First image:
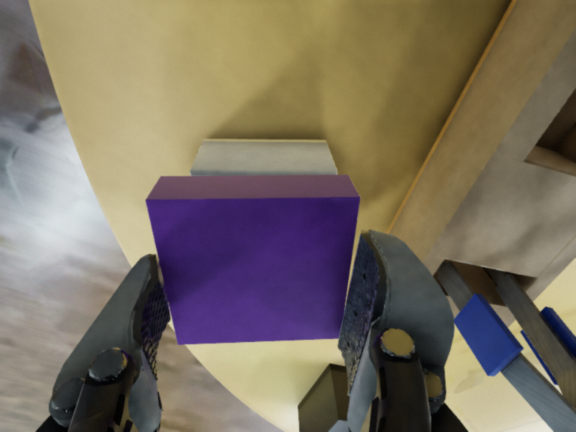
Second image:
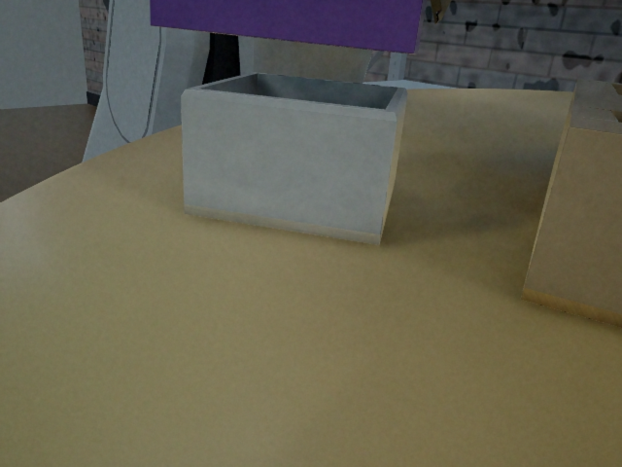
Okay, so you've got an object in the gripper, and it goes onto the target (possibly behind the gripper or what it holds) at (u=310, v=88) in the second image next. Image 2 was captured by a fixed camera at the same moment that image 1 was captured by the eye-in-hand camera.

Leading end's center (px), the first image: (258, 250)
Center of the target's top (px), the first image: (265, 233)
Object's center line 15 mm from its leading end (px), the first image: (258, 275)
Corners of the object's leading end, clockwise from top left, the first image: (160, 175), (348, 174), (333, 307), (186, 312)
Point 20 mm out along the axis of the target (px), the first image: (264, 264)
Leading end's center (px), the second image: (305, 42)
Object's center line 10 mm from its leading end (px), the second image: (309, 6)
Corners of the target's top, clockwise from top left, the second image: (181, 88), (251, 71), (408, 87), (397, 113)
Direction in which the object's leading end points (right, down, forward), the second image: [-0.10, 0.93, 0.35]
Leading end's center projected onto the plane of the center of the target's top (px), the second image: (303, 87)
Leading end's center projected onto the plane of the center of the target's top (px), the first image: (259, 231)
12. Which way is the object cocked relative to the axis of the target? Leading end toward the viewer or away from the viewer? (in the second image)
Toward
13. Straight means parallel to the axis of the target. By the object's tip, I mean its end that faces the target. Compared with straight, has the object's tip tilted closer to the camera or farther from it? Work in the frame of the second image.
Closer to the camera.
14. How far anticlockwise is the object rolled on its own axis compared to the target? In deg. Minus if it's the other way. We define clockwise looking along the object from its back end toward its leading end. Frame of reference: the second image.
0
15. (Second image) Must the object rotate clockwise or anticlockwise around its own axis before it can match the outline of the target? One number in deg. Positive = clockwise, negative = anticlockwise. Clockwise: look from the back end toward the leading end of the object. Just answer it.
0
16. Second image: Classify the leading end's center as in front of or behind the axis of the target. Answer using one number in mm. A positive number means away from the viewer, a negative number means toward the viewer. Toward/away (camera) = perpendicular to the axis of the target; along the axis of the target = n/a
1.4
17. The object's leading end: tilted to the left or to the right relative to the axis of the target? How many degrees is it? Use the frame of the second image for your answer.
Left, 1 deg
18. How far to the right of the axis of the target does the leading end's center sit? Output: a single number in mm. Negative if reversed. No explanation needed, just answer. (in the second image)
-2.2
